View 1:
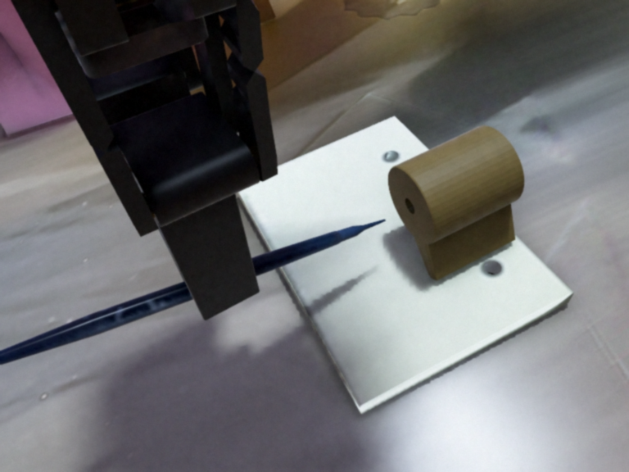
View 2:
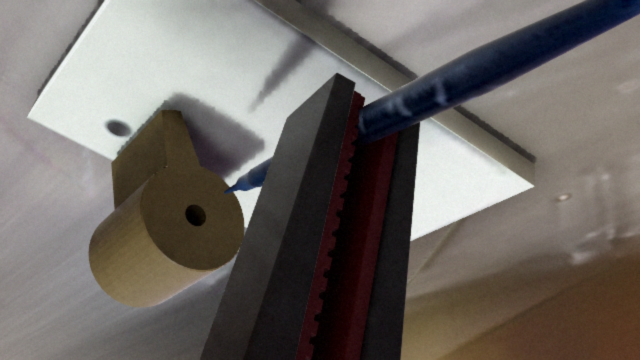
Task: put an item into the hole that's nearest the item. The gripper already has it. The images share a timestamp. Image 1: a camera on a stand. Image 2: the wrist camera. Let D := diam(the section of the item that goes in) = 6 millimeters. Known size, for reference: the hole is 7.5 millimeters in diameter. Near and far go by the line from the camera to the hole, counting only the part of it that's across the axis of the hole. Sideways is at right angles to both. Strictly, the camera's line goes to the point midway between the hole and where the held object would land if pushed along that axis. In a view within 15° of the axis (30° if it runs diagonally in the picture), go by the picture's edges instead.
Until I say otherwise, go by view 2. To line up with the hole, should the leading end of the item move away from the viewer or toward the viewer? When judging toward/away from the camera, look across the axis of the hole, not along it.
Toward

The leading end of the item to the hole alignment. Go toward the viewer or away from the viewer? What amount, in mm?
Toward, 7 mm

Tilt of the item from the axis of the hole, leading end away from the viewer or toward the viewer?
Away

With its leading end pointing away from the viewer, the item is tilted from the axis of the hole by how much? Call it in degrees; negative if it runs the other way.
17
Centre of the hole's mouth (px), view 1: (409, 206)
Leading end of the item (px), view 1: (384, 220)
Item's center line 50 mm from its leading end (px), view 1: (287, 255)
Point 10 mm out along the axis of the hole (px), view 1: (390, 215)
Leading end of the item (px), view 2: (225, 192)
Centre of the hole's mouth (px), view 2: (195, 215)
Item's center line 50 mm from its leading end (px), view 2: (290, 161)
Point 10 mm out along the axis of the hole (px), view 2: (210, 204)
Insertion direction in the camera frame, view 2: [-0.60, 0.39, 0.70]
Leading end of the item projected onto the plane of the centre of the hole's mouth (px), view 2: (209, 204)
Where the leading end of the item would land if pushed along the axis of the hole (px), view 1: (405, 210)
